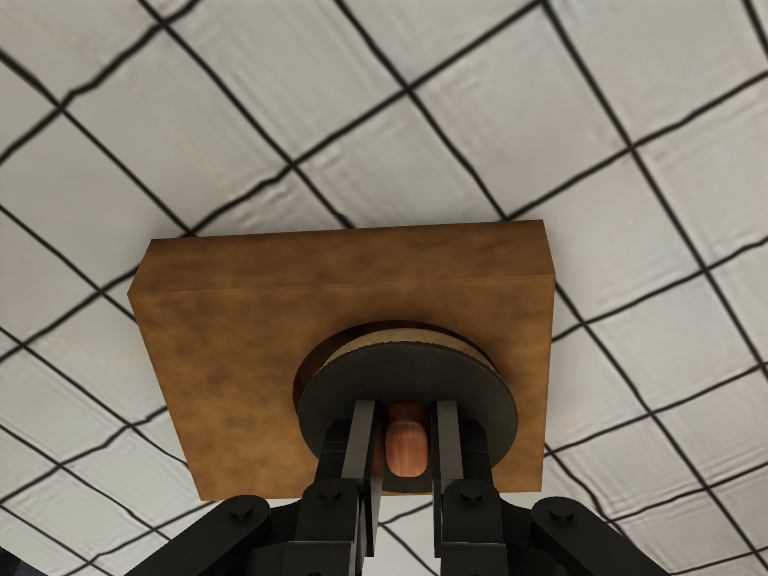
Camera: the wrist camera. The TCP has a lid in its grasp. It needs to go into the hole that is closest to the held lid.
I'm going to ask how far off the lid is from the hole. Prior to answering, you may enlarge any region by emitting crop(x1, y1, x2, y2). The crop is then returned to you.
crop(210, 146, 640, 576)
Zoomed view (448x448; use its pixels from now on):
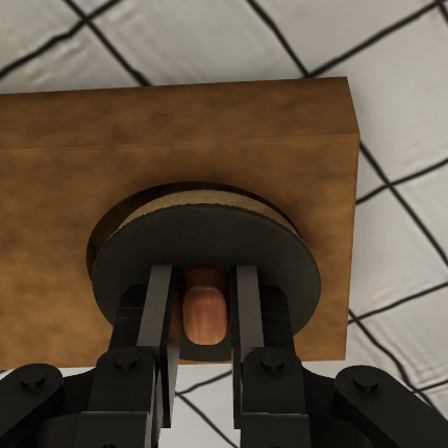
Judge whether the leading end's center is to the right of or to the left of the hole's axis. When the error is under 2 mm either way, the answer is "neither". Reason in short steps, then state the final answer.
Leading end at (206, 260), hole at (195, 265)
Gap along the axis ≈ 3.1 mm
Pushed straight in, it lands at (206, 252)
Its miss has a component of 10.7 px to the right
Scale that way ≈ 3.6 px/mm
Offset = 10.7 / 3.6 = 3.0 mm
Final answer: Right
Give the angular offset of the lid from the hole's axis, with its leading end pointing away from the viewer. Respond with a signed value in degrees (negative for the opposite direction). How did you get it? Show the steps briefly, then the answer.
If it were straight, the lid would be seen about 46° from end-on
It's seen about 46° from end-on
Its rear end leans 46 - 46 = 0°
Final answer: 0
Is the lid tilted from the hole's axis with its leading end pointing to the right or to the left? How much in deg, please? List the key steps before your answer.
Leading end at (206, 260)
20 mm back along its center line: (204, 317)
If it were straight, that would be at (206, 317)
The difference has a component of 1.5 px to the left
At about 3.94 px/mm, that's 1.5 / 3.94 = 0.4 mm
Its rear end leans asin(0.4 / 20) = 1° that way, so its leading end points to the right
Final answer: 1° right
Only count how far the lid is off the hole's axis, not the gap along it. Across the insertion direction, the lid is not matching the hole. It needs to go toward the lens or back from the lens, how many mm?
Back from the lens, 5.1 mm.
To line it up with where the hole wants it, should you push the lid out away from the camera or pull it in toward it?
Push out
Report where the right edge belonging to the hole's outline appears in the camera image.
(306, 267)
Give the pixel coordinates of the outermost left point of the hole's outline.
(86, 263)
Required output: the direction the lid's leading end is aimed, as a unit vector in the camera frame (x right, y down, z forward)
[0.05, -0.62, 0.78]
